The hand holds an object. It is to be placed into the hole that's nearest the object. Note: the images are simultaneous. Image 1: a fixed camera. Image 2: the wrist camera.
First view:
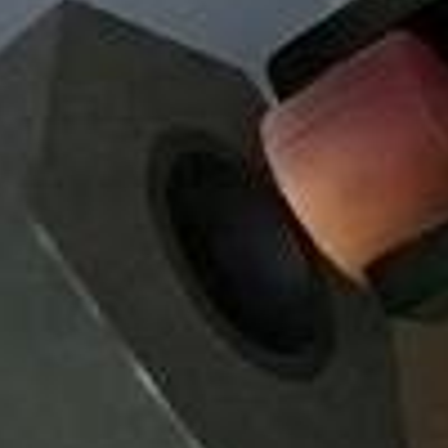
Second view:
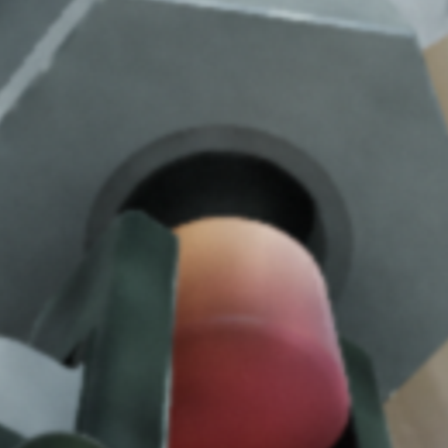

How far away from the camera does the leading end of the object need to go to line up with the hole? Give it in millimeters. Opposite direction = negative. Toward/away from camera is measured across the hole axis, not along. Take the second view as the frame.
-0.7

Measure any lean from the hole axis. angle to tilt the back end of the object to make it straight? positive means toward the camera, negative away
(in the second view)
+5°

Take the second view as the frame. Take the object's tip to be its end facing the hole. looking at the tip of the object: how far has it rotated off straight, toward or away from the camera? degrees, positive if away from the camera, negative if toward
-5°
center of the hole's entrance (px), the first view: x=246, y=250
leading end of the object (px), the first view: x=326, y=199
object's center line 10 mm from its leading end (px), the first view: x=394, y=155
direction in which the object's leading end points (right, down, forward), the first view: [-0.81, 0.49, 0.31]
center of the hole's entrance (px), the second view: x=218, y=250
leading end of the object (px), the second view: x=222, y=305
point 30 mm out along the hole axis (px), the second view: x=228, y=394
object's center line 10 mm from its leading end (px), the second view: x=225, y=361
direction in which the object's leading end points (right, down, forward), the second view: [0.01, -0.35, 0.93]
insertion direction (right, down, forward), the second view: [0.01, -0.28, 0.96]
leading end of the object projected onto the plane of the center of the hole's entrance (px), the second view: x=218, y=254
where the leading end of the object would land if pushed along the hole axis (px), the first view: x=247, y=248

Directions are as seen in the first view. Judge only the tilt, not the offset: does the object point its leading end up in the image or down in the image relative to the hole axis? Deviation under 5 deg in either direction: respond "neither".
neither
